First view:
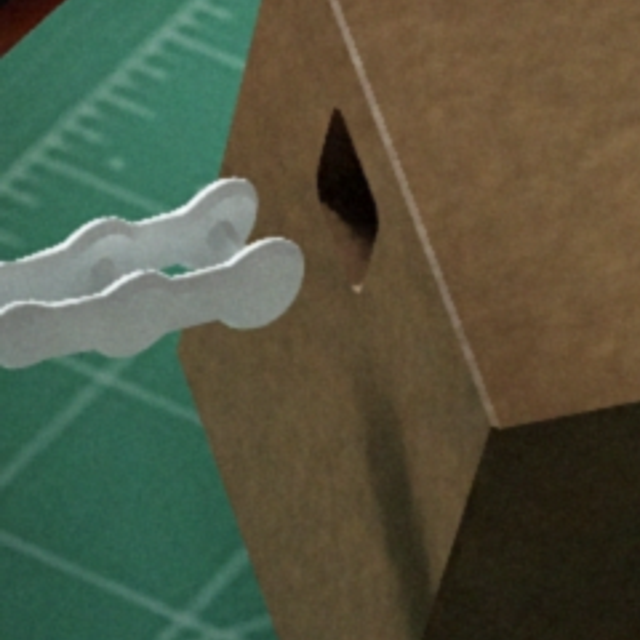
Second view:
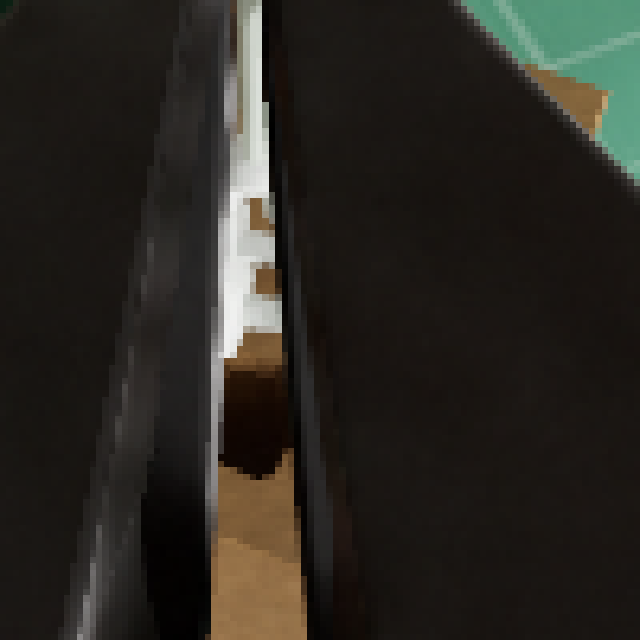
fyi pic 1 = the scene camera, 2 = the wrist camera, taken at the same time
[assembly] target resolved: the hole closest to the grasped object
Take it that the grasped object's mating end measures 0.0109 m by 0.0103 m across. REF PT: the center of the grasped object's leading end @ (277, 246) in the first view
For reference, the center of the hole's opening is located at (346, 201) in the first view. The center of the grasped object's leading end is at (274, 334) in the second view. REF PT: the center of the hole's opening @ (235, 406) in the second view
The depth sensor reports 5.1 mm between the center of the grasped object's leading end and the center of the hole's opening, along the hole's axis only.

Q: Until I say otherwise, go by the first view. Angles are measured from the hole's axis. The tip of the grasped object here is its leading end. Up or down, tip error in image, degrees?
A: Up 2°

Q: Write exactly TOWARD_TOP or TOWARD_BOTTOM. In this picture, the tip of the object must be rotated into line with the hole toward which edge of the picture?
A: TOWARD_BOTTOM

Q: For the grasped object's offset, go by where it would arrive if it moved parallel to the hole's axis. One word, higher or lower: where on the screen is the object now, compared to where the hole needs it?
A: lower

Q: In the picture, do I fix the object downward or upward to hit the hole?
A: Fix it upward in the picture.

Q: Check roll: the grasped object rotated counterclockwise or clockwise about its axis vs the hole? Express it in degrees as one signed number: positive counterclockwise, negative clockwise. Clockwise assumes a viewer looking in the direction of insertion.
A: +11

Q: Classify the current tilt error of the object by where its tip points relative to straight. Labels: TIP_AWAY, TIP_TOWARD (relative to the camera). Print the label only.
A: TIP_AWAY

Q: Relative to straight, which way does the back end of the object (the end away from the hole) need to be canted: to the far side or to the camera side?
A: Far side

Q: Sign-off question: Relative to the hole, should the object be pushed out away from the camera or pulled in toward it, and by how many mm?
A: In toward the camera, 5.8 mm
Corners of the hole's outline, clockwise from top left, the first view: (335, 97), (381, 219), (357, 304), (312, 185)
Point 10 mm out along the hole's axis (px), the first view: (236, 221)
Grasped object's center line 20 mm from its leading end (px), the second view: (261, 235)
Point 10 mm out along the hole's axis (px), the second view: (250, 353)
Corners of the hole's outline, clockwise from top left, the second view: (201, 331), (321, 380), (271, 484), (144, 431)
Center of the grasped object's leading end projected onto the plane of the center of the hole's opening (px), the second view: (266, 361)
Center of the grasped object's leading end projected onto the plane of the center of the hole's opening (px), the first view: (333, 235)
